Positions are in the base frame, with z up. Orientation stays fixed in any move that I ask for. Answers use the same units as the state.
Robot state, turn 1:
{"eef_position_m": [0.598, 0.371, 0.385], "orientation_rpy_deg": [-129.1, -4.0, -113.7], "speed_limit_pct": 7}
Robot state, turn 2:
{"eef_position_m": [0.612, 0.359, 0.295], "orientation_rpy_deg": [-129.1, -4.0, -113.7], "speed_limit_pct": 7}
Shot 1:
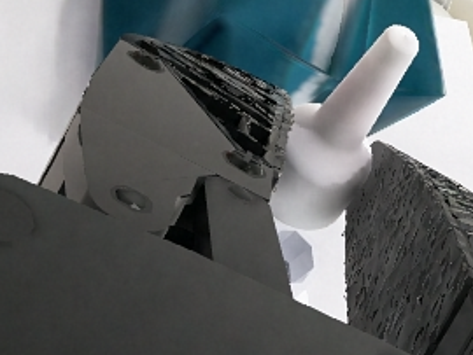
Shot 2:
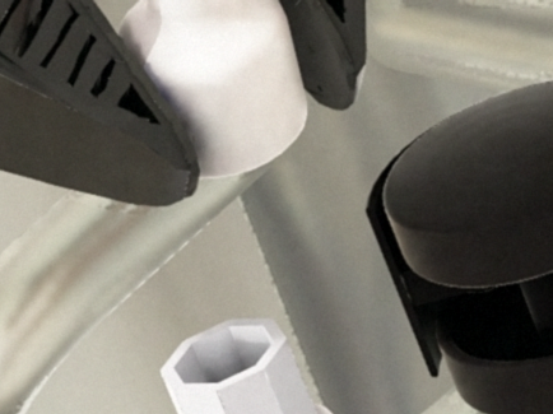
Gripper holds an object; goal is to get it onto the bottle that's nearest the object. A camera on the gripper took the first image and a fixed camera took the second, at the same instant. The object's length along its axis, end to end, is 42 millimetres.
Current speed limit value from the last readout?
7%
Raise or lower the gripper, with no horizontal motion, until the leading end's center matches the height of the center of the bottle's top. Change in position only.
[0.000, 0.000, -0.024]
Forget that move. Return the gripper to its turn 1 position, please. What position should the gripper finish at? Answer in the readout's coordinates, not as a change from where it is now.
[0.598, 0.371, 0.385]
